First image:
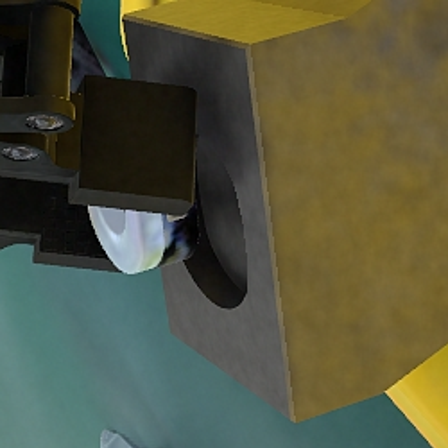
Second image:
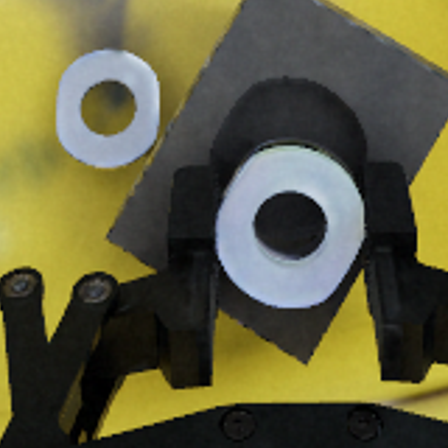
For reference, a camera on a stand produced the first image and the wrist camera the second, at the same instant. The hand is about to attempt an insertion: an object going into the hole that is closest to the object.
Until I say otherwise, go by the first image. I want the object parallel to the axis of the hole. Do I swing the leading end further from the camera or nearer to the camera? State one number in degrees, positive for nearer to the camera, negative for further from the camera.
-1

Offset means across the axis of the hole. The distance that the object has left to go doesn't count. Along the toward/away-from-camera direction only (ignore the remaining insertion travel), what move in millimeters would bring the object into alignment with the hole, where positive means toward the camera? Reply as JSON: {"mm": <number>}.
{"mm": 1.7}

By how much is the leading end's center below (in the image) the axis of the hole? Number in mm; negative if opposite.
-8.4

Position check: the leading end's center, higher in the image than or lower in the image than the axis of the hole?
Higher
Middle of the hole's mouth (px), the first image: (204, 220)
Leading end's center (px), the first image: (163, 178)
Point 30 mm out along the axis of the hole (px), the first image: (34, 270)
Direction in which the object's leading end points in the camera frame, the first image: [0.94, -0.28, 0.19]
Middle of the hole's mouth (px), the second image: (287, 157)
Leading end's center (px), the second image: (288, 210)
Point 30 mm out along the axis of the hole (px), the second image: (290, 210)
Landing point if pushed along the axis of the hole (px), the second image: (288, 203)
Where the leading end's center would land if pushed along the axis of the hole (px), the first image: (186, 172)

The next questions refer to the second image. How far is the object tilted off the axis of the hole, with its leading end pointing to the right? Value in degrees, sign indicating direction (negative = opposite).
-1
